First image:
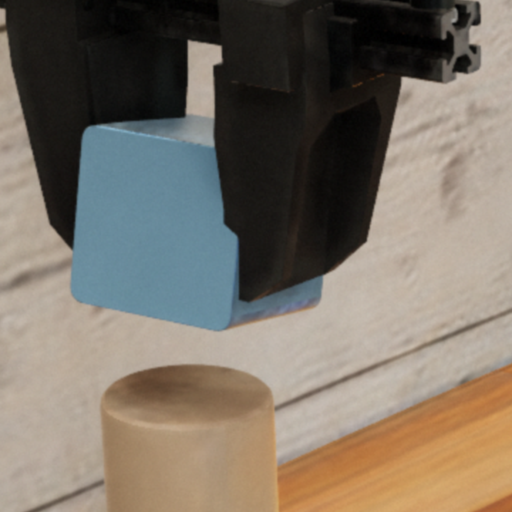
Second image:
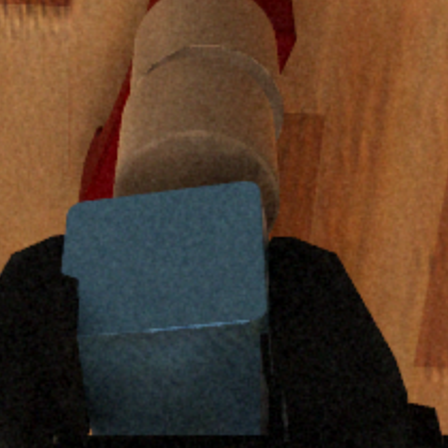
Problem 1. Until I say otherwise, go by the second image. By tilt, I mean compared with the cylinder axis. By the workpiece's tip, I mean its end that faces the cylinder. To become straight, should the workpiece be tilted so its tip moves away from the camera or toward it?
It should be tilted so its tip moves away from the camera.
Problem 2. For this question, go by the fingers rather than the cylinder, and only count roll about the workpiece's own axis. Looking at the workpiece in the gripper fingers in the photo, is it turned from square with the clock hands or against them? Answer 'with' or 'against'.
against
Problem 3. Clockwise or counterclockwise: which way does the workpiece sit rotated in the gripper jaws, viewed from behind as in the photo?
Counterclockwise
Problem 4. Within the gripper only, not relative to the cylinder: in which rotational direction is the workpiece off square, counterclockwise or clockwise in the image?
Counterclockwise
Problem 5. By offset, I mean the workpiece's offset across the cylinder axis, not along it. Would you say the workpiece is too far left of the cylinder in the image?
Yes
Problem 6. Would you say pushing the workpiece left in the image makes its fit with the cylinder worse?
Yes
